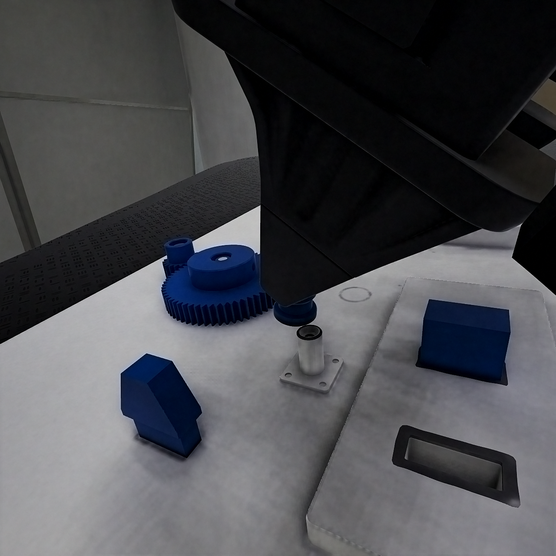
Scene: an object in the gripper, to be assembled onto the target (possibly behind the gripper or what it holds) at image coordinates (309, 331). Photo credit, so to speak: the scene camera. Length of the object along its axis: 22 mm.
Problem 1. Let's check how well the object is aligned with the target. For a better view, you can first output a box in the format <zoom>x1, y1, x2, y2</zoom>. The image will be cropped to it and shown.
<zoom>240, 270, 340, 370</zoom>
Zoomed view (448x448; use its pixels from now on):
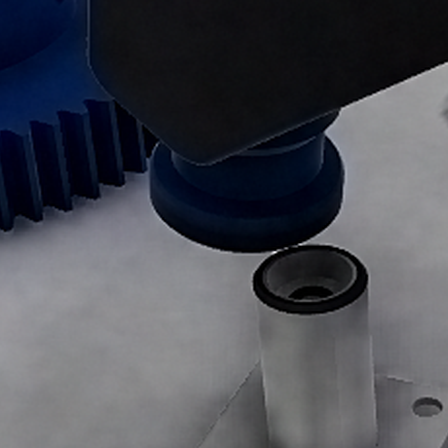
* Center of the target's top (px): x=309, y=274
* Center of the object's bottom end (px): x=245, y=195
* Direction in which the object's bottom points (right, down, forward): [-0.01, 0.85, 0.52]
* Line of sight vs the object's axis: 53°
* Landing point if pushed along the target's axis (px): x=248, y=225
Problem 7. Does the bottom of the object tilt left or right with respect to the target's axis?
Left
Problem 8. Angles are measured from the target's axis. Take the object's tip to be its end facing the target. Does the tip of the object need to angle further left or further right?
Further right
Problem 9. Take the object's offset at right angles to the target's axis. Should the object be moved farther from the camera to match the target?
No
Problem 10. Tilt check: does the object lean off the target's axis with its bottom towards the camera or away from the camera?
Away
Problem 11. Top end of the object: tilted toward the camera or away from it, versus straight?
Toward
